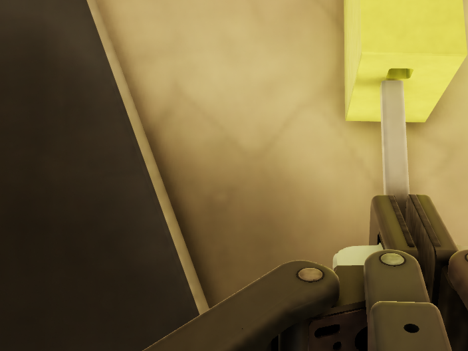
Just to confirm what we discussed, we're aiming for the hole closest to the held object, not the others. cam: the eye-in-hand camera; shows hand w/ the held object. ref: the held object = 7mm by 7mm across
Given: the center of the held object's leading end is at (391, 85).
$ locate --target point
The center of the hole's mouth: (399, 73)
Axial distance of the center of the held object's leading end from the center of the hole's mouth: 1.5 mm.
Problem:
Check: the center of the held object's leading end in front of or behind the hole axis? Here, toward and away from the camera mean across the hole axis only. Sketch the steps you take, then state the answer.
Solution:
Leading end at (391, 85), hole at (399, 73)
Gap along the axis ≈ 1.5 mm
Pushed straight in, it lands at (391, 80)
Its miss has a component of 6.8 px away from the viewer
Scale that way ≈ 1.29 px/mm
Offset = 6.8 / 1.29 = 5.3 mm
Answer: Behind

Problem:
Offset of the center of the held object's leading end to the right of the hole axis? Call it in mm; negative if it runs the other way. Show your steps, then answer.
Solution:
Leading end at (391, 85), hole at (399, 73)
Gap along the axis ≈ 1.5 mm
Pushed straight in, it lands at (391, 80)
Its miss has a component of 8.8 px to the left
Scale that way ≈ 3.18 px/mm
Offset = 8.8 / 3.18 = 2.8 mm
Answer: -2.8

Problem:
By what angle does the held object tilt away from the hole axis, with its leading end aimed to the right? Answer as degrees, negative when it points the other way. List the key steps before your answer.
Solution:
Leading end at (391, 85)
30 mm back along its center line: (395, 174)
If it were straight, that would be at (394, 175)
The difference has a component of 0.7 px to the right
At about 3.32 px/mm, that's 0.7 / 3.32 = 0.2 mm
Its tail end leans asin(0.2 / 30) = 0° that way
Answer: 0

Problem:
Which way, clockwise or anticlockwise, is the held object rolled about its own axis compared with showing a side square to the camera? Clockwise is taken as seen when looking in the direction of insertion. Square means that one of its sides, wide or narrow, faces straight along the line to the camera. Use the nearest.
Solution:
Clockwise

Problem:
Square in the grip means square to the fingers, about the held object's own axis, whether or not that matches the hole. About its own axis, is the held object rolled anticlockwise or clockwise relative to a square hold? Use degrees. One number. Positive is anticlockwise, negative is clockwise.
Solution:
1

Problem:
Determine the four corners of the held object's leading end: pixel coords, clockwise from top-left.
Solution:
(381, 80), (403, 80), (400, 89), (379, 89)

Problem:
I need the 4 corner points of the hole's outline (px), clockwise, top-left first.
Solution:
(389, 68), (414, 68), (409, 78), (385, 78)

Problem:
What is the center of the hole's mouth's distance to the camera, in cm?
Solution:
18.4 cm

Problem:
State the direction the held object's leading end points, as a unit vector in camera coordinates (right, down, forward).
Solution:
[0.01, -0.94, 0.35]

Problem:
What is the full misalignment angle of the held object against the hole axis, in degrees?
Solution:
1°
